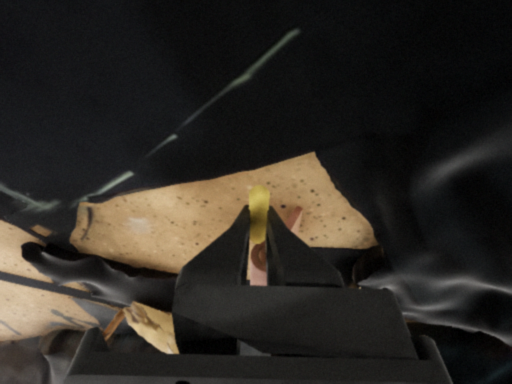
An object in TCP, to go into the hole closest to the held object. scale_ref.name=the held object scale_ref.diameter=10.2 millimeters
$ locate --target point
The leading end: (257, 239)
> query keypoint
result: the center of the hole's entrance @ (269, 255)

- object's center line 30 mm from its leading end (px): (259, 202)
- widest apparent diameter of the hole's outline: 21 px
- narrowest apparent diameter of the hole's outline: 18 px
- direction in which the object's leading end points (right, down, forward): [-0.03, 0.73, 0.68]
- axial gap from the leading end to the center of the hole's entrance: 0.0090 m
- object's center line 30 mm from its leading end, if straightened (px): (258, 206)
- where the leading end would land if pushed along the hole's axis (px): (257, 248)
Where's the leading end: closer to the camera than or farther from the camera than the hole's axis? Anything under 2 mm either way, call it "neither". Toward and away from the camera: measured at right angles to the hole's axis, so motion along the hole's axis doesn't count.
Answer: farther
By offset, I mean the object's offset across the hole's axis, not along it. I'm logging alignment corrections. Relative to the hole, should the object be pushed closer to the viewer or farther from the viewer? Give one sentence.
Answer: It should be pushed closer to the viewer.
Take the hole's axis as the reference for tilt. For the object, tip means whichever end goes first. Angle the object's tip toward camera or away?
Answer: away
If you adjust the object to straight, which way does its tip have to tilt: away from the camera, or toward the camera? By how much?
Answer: Away from the camera, 6 degrees
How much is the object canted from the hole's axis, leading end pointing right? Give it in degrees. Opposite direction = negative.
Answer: 0
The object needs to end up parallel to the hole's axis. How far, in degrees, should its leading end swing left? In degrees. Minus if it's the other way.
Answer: 0
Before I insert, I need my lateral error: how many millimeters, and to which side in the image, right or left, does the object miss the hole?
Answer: 7.4 mm, left
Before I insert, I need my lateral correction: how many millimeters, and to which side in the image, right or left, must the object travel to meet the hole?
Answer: 7.4 mm, right
